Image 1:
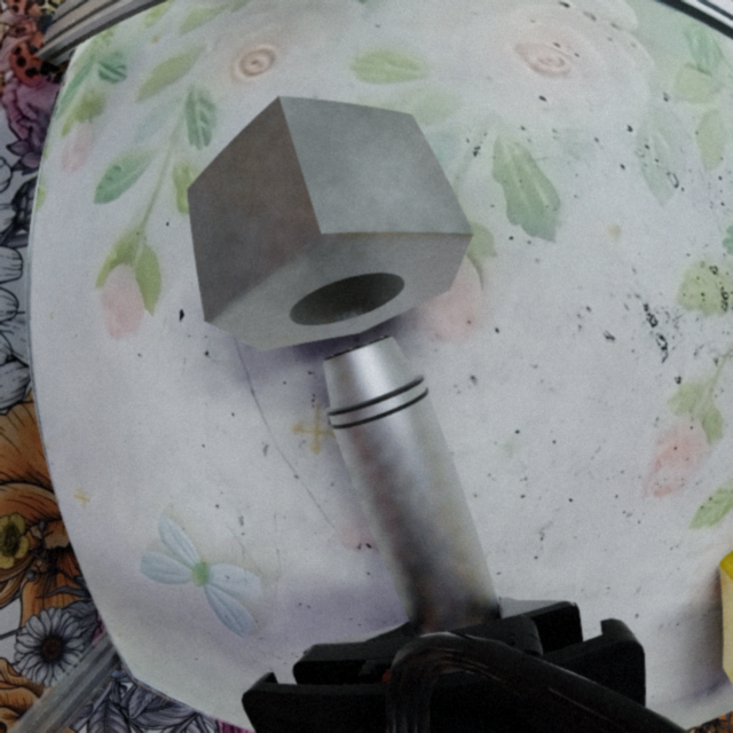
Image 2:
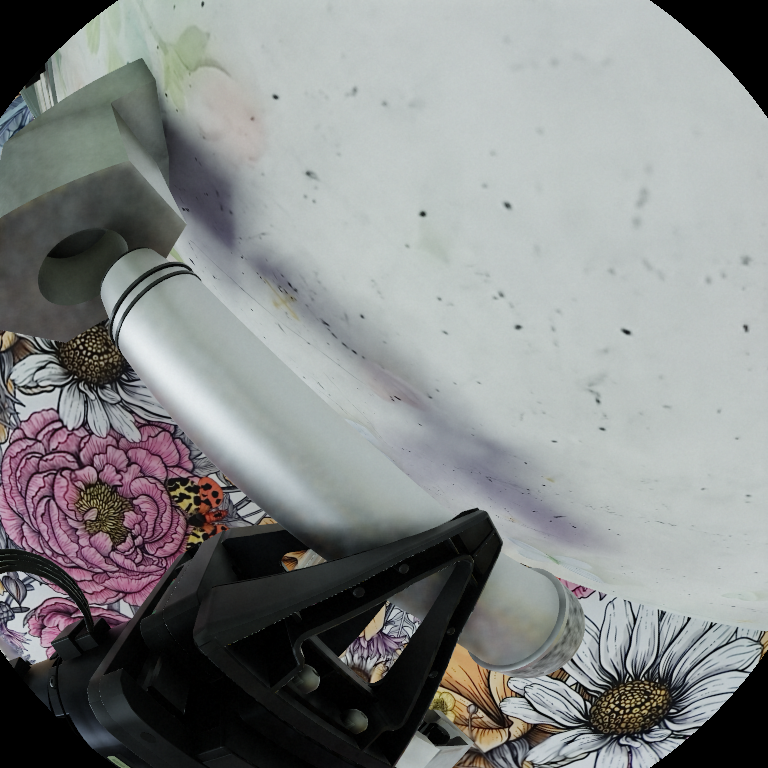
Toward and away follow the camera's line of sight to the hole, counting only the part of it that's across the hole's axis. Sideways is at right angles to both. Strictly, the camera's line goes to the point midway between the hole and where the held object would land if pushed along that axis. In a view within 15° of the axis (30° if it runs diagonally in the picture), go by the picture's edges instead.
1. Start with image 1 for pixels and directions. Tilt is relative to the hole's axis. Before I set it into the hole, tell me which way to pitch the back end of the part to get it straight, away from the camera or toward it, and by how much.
Toward the camera by 11°

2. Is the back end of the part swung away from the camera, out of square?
Yes

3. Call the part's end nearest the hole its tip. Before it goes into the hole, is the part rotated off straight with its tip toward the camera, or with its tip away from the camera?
It's rotated with its tip toward the camera.

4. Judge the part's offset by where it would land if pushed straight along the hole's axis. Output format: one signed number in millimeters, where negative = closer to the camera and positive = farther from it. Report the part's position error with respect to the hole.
15

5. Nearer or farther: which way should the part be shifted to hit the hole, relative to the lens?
Nearer

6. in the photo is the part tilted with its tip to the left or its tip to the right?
left

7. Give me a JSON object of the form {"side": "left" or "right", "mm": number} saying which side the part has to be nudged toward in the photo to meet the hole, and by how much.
{"side": "right", "mm": 1}

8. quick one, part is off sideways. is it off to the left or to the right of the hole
to the left
